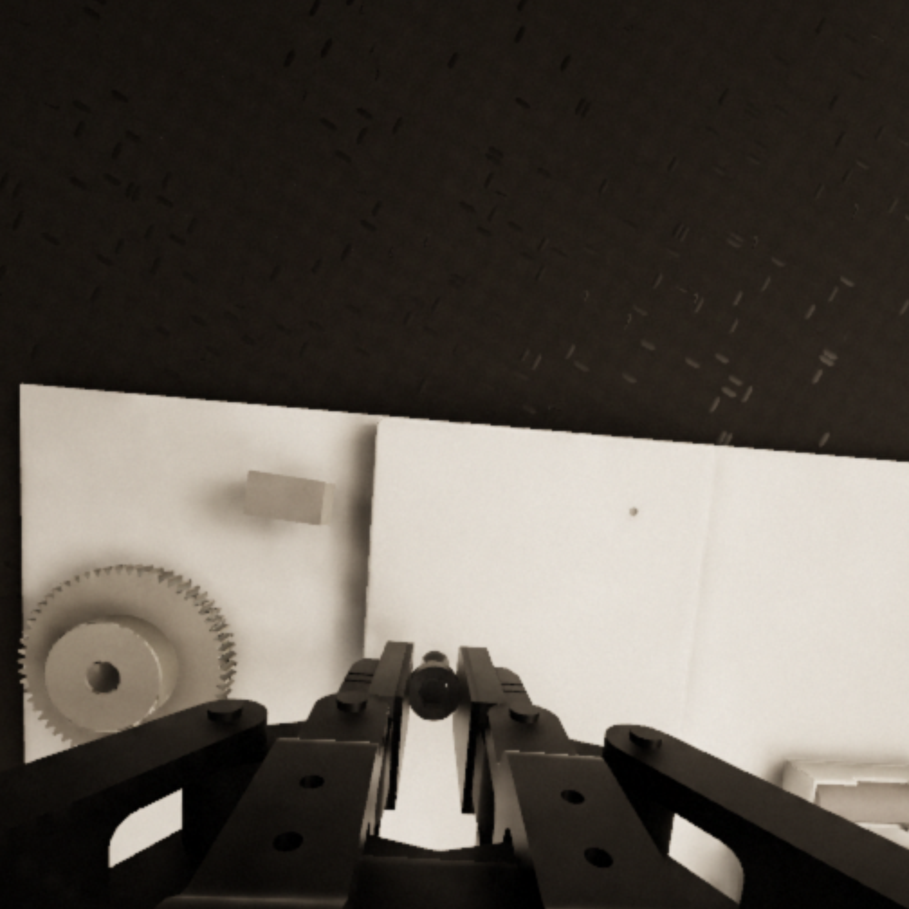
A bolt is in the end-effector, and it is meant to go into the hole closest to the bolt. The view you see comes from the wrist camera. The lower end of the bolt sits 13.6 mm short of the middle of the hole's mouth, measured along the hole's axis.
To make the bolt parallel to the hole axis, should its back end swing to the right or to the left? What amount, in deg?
0.8° left
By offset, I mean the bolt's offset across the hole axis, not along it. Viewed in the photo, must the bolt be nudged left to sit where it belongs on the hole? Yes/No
No
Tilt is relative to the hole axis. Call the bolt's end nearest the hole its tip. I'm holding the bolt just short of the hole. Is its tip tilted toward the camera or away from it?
Away from the camera.
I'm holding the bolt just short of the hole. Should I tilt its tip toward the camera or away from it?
Toward the camera.
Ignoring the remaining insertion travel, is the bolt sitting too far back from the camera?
No.
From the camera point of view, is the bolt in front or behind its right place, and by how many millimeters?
In front, 1.5 mm
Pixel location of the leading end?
(431, 674)
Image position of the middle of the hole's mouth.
(434, 664)
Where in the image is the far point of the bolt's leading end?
(432, 688)
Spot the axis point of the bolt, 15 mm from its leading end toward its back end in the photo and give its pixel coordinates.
(432, 683)
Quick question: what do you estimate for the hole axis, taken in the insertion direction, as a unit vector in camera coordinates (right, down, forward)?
[-0.06, -0.11, 0.99]
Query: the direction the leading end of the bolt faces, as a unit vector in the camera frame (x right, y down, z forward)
[-0.06, 0.06, 1.00]
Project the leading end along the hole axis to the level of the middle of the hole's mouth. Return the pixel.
(430, 660)
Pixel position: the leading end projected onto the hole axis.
(435, 679)
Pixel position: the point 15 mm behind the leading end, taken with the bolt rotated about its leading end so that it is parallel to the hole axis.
(432, 693)
